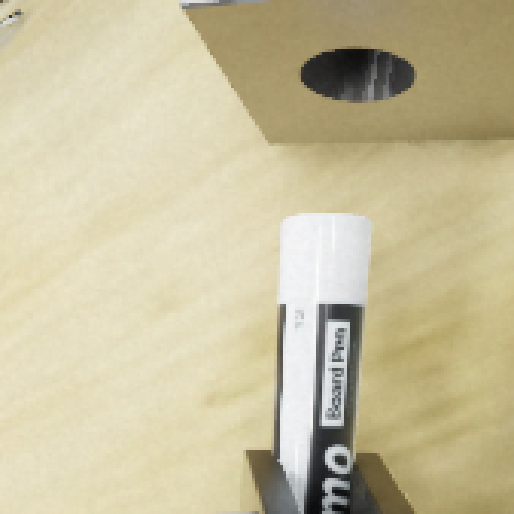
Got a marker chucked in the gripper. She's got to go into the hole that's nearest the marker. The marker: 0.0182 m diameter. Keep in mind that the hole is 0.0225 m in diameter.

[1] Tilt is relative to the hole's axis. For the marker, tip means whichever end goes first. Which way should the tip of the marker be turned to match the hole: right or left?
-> Right

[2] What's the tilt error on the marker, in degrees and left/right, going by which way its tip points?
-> 4° left

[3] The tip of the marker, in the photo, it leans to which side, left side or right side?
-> left

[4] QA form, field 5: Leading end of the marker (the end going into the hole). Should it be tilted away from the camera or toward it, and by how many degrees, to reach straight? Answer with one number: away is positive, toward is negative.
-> 6°

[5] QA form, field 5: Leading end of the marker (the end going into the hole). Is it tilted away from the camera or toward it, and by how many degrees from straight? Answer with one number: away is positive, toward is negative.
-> -6°

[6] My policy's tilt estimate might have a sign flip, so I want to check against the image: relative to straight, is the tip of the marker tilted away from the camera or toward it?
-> The tip is tilted toward the camera.

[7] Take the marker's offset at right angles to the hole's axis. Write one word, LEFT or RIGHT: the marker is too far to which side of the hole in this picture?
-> LEFT

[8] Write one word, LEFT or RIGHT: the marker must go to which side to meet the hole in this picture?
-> RIGHT

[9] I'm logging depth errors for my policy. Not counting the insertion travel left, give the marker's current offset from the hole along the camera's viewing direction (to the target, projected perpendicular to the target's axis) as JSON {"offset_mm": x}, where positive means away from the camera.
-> {"offset_mm": 2.3}

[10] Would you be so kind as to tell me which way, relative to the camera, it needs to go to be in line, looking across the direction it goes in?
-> Toward the camera
